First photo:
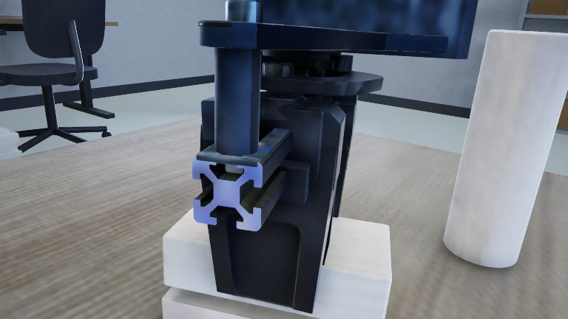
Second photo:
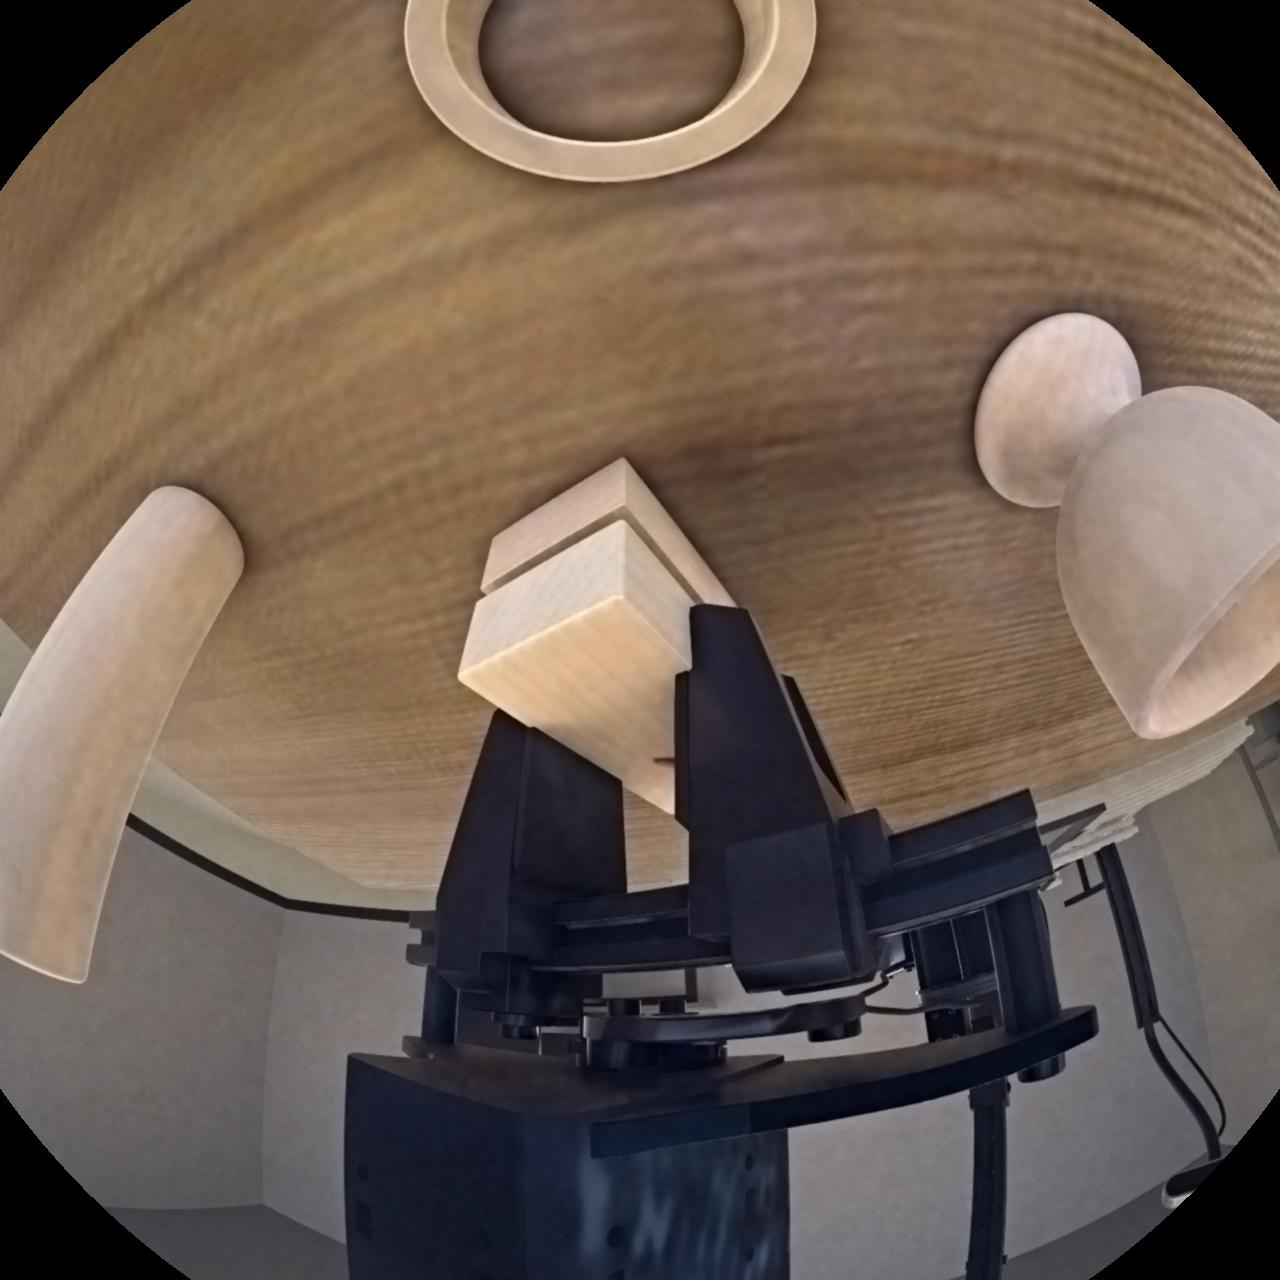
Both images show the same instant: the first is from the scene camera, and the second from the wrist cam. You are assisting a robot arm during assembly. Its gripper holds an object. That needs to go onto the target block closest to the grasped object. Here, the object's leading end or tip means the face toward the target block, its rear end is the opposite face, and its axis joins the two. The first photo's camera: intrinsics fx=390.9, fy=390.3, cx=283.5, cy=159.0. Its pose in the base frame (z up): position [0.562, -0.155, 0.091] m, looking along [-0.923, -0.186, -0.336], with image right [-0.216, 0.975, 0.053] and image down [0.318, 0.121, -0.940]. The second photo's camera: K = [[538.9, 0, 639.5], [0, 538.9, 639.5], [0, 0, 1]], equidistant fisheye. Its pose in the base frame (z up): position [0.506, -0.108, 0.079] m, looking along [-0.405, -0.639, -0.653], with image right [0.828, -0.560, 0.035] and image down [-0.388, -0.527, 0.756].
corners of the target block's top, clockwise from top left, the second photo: (477, 591), (625, 503), (780, 695), (663, 739)
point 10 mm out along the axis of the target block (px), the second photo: (651, 693)
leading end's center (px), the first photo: (279, 276)
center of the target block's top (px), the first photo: (274, 287)
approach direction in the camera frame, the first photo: [-0.05, 0.94, 0.34]
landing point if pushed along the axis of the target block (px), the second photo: (650, 643)
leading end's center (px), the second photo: (651, 665)
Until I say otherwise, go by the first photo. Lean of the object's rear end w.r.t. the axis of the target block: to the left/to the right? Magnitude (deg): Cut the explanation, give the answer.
right, 1°
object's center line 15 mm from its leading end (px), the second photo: (654, 737)
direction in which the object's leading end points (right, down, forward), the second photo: [-0.01, -0.76, 0.65]
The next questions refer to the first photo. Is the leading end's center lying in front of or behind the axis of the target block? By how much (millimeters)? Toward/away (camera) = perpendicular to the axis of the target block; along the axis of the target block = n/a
in front, 1.5 mm
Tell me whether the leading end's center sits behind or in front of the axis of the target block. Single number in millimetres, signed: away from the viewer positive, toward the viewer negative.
-1.5
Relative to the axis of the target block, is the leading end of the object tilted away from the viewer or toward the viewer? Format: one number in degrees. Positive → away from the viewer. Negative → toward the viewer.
-1
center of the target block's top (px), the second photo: (648, 650)
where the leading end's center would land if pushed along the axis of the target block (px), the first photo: (278, 290)
